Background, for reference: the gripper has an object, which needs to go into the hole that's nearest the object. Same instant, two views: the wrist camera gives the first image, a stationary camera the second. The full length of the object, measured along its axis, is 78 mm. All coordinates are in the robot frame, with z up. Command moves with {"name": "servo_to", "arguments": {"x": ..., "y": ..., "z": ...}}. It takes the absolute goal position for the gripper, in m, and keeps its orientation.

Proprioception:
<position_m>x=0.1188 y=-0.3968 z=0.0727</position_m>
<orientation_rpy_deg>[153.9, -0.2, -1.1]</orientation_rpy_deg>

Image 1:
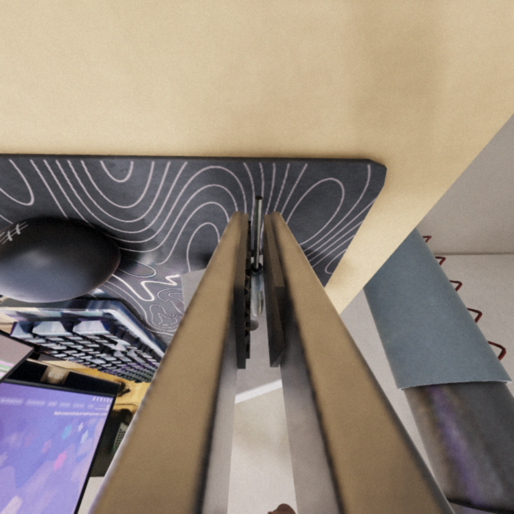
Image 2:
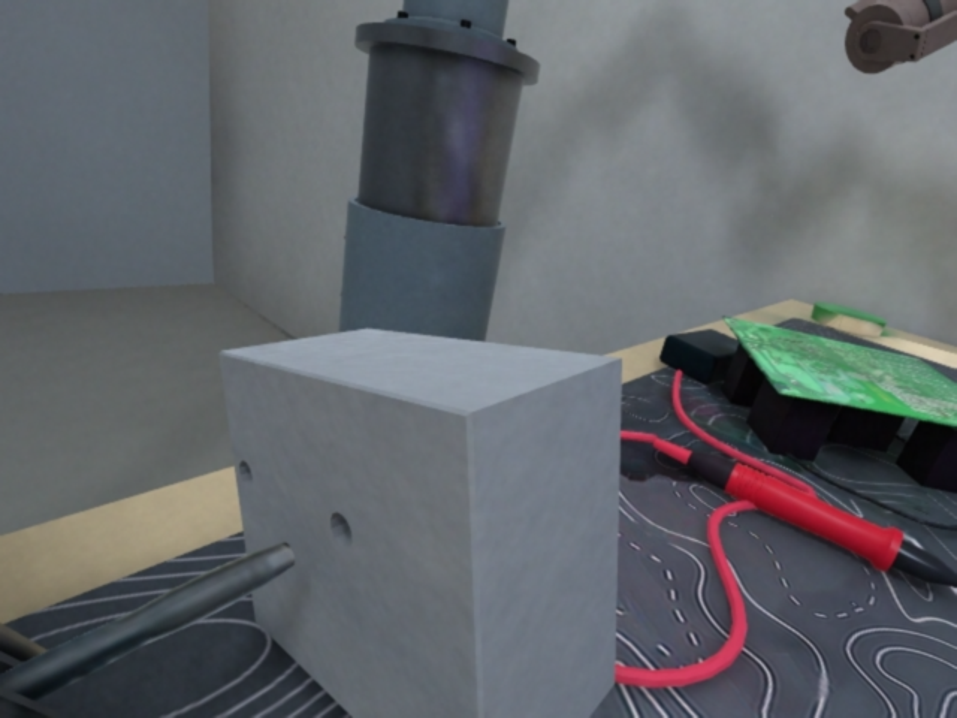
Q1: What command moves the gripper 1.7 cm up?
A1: {"name": "servo_to", "arguments": {"x": 0.1188, "y": -0.3968, "z": 0.0897}}
